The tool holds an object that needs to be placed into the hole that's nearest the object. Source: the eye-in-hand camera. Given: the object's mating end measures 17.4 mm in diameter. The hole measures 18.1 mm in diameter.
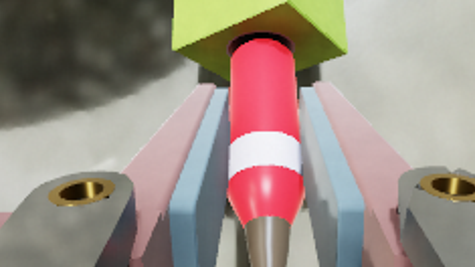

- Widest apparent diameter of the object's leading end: 60 px
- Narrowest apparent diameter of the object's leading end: 44 px
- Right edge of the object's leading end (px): (292, 58)

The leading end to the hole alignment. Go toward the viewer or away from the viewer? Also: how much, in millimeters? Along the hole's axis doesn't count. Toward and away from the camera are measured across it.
1 mm away

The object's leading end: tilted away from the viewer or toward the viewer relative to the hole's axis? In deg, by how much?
18 deg away

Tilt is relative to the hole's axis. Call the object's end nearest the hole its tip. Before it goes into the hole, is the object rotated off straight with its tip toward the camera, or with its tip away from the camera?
It's rotated with its tip away from the camera.
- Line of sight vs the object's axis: 43 deg
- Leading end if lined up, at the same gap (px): (260, 60)
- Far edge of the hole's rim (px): (261, 64)
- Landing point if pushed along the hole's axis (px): (261, 48)
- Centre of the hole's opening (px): (260, 49)
